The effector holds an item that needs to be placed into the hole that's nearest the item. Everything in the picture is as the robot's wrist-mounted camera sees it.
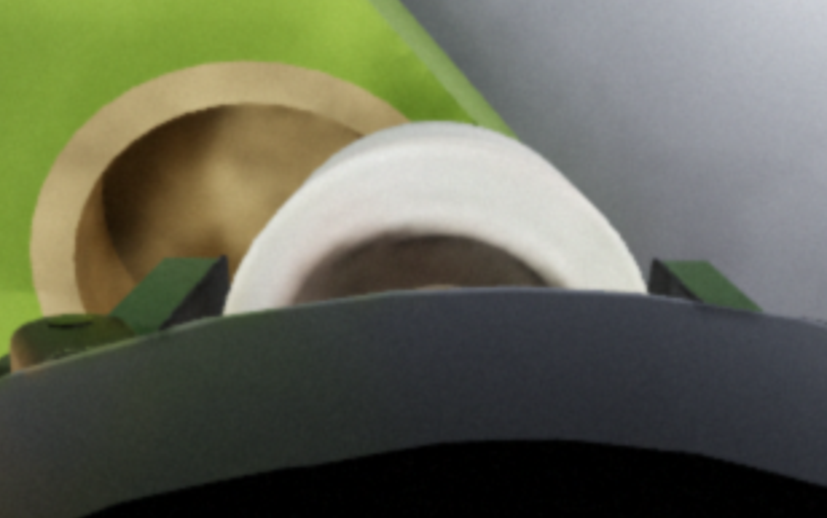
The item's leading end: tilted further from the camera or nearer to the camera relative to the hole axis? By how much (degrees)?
further, 16°
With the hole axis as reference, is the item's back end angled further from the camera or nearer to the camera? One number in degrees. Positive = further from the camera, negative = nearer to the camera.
-16
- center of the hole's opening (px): (263, 275)
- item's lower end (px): (439, 290)
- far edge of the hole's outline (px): (277, 422)
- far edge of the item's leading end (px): (440, 447)
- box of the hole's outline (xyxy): [73, 104, 440, 422]
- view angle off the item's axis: 13°
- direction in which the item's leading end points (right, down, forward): [-0.08, -0.25, 0.96]
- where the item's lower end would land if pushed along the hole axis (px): (434, 267)
